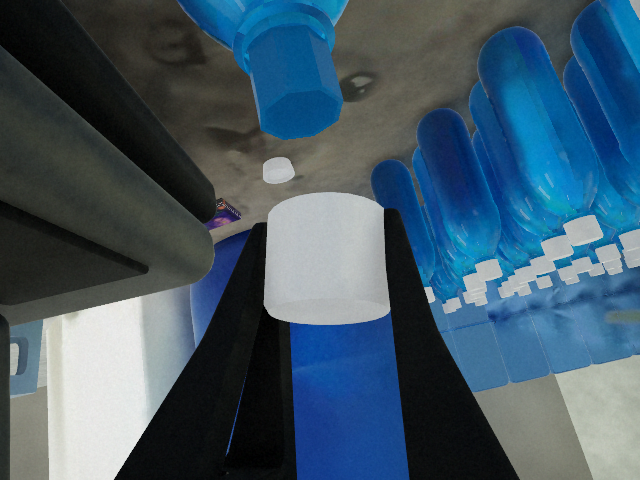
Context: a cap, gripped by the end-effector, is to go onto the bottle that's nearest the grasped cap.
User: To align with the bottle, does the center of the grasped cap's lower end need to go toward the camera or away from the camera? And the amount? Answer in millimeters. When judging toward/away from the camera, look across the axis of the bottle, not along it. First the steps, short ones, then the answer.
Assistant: Leading end at [327, 221], bottle at [301, 115]
Gap along the axis ≈ 34.1 mm
Pushed straight on, it lands at [301, 110]
Its miss has a component of 5.0 px toward the camera
Scale that way ≈ 2.06 px/mm
Offset = 5.0 / 2.06 = 2.4 mm
Answer: Away, 2.4 mm

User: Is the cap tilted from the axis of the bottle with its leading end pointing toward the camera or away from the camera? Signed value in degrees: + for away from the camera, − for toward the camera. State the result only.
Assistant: 6

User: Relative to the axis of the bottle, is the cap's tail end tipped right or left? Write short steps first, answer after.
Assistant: Leading end at [327, 221]
20 mm back along its center line: [328, 296]
If it were straight, that would be at [345, 296]
The difference has a component of 16.3 px left
At about 4.13 px/mm, that's 16.3 / 4.13 = 3.9 mm
Its tail end leans asin(3.9 / 20) = 11° that way, so its leading end points right
Answer: Left
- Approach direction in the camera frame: [-0.21, -0.93, 0.29]
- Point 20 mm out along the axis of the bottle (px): [315, 177]
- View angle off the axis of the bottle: 56 degrees
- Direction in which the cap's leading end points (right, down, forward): [-0.01, -0.92, 0.38]
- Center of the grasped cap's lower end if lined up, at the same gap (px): [327, 224]
